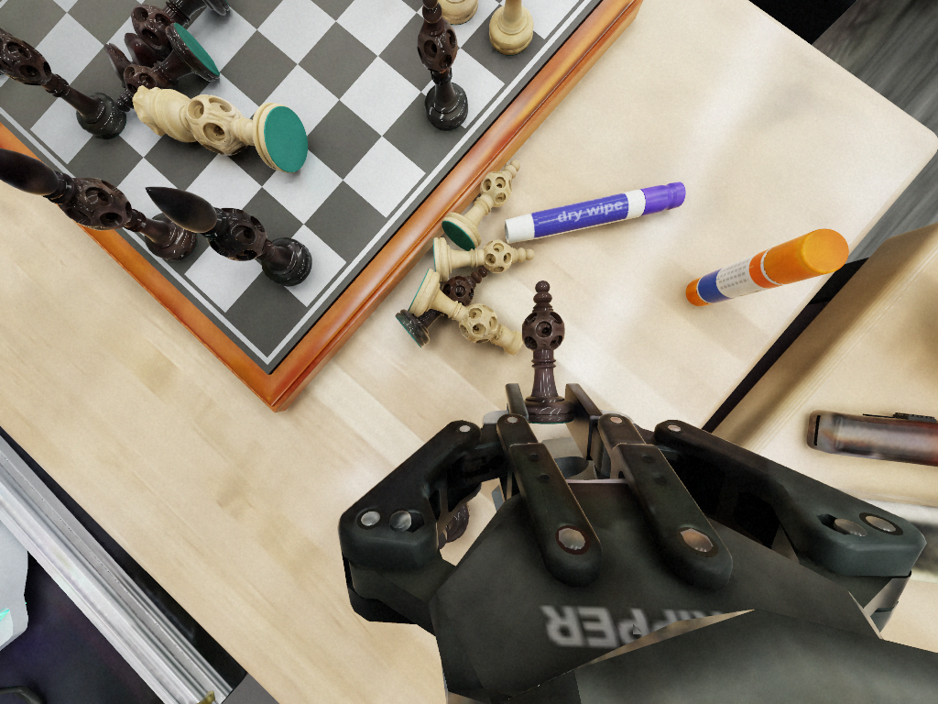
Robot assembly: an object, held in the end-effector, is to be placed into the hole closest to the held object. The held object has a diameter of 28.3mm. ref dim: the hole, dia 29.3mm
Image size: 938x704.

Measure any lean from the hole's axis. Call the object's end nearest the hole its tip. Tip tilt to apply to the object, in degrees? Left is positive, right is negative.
-14.3°

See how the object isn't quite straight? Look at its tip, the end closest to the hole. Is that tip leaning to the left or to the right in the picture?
Left

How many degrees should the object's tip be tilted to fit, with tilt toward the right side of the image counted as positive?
14.3°

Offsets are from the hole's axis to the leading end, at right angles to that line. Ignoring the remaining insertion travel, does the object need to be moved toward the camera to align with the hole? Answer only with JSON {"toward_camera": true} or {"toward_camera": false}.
{"toward_camera": false}
